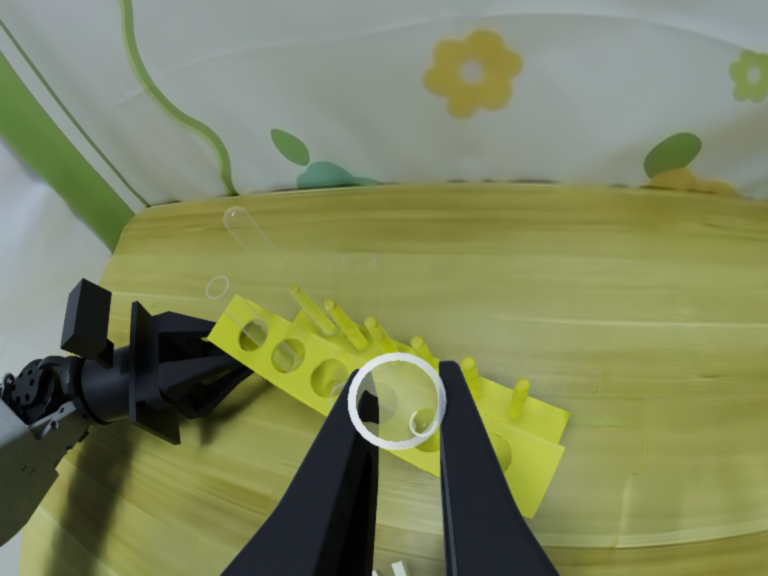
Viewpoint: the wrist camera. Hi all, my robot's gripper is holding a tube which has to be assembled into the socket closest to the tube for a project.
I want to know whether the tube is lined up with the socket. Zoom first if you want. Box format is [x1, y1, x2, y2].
[370, 370, 490, 490]
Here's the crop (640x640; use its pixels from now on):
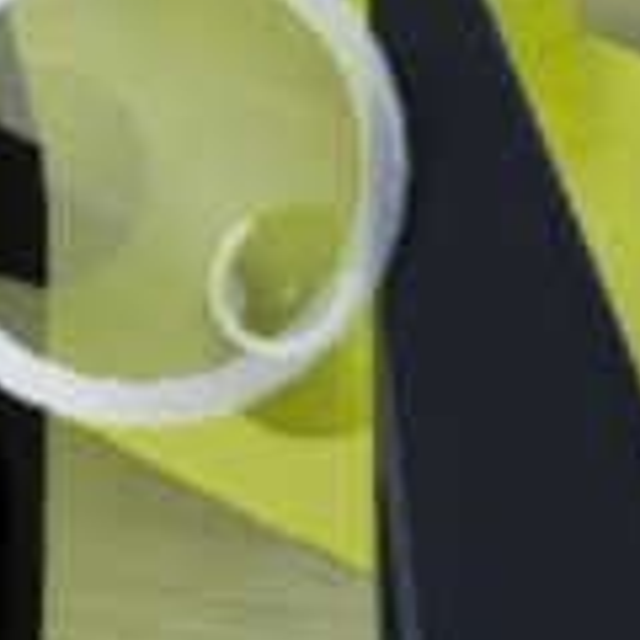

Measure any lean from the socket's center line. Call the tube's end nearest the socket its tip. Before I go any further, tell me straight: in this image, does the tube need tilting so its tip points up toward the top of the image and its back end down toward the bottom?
No

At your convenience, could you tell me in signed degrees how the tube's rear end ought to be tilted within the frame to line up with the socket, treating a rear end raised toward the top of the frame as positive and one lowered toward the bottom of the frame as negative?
+10°

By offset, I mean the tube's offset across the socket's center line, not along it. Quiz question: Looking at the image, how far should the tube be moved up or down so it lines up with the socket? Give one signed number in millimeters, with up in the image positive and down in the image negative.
-2 mm

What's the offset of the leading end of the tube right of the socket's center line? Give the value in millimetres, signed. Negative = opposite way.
-2

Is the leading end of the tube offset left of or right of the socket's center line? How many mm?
Left, 2 mm

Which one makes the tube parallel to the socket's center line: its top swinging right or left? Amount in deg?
Left, 7 degrees

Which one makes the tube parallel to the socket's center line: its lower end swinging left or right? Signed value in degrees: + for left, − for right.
-7

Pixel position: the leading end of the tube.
(287, 279)

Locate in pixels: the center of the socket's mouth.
(321, 319)

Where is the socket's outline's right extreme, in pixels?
(444, 309)

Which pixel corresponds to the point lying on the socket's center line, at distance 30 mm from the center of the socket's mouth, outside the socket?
(269, 255)

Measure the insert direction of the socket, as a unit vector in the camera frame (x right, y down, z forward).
[0.25, 0.50, 0.83]

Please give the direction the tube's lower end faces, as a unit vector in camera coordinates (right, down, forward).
[0.13, 0.35, 0.93]

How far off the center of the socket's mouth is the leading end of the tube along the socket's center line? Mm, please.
Can't tell exactly from nearly end-on: probably 0 to 12 mm. A side view would settle it.

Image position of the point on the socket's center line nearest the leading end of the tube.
(305, 300)

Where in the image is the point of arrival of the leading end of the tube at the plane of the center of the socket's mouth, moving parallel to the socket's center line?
(304, 299)

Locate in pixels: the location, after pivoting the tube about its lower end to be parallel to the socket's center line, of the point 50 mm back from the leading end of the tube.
(173, 137)
